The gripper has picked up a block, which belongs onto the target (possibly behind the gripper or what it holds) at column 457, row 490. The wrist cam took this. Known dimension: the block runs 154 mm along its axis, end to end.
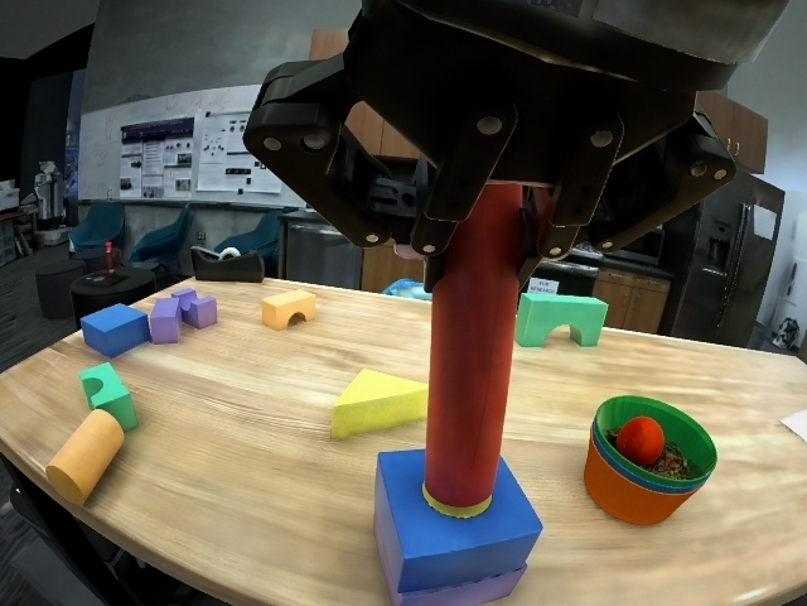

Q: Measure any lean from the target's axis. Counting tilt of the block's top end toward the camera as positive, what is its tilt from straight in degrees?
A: -2°
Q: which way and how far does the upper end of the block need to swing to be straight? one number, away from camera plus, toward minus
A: -2°
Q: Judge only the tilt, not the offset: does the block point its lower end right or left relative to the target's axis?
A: right
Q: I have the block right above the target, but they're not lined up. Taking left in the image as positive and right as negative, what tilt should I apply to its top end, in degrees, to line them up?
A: -6°
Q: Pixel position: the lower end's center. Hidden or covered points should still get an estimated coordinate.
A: (459, 483)
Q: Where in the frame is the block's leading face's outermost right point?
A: (493, 489)
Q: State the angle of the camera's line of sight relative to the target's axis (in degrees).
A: 44
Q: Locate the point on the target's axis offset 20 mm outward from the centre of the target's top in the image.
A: (464, 464)
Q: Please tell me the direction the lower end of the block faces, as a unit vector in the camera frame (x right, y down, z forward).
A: [-0.01, 0.97, 0.26]
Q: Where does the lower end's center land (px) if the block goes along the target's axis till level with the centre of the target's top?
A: (457, 490)
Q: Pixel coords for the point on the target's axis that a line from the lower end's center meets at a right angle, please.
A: (459, 483)
